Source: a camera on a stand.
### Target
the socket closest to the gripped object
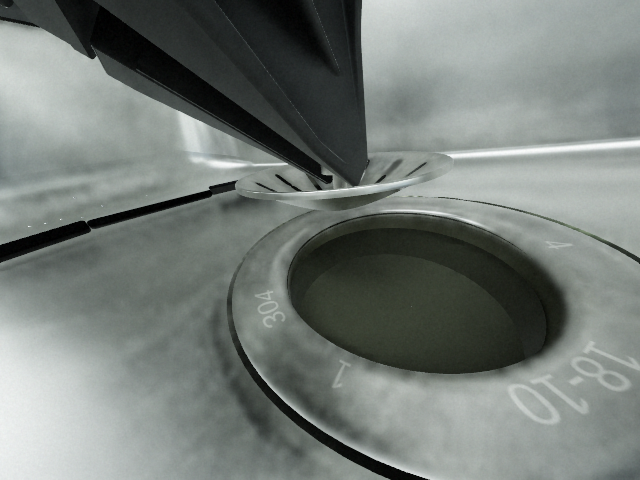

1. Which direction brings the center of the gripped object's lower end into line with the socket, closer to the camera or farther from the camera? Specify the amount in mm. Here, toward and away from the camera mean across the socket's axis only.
Closer, 21.9 mm
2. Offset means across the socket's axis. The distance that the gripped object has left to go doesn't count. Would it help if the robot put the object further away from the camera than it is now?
No
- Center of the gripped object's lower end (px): x=340, y=203
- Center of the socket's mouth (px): x=395, y=242
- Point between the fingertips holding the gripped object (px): x=345, y=172
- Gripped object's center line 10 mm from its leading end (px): x=338, y=181
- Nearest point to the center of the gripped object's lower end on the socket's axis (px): x=396, y=219
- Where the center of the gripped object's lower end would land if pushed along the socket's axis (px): x=341, y=221
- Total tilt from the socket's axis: 1°
